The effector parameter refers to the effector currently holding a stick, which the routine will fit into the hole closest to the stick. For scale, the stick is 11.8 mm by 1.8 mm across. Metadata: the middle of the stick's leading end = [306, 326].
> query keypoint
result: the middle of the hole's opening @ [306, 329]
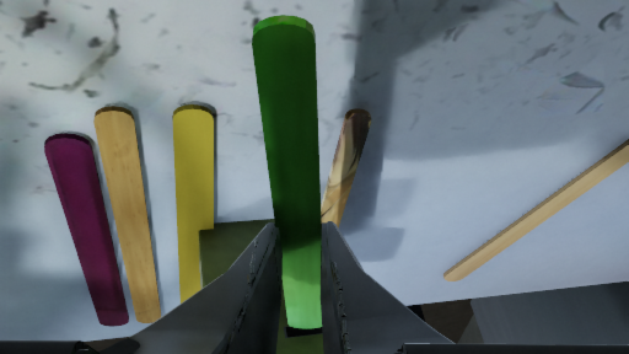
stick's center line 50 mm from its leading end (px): [301, 262]
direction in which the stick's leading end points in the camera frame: [0.01, 0.54, 0.84]
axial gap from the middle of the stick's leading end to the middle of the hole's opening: 3.8 mm
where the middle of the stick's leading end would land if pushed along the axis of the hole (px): [305, 330]
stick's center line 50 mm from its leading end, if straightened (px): [331, 248]
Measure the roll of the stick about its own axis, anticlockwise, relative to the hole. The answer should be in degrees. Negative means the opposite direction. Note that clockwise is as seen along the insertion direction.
-10
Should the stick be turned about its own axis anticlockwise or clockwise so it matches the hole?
anticlockwise
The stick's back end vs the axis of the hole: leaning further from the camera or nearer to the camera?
nearer
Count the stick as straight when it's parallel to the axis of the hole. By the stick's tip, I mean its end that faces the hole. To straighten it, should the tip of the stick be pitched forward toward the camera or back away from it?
The tip should be pitched forward toward the camera.
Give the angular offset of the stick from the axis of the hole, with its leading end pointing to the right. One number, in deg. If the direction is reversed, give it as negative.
7
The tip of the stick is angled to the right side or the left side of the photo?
It is angled to the right side.
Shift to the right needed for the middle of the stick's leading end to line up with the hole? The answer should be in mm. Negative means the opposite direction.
0.3
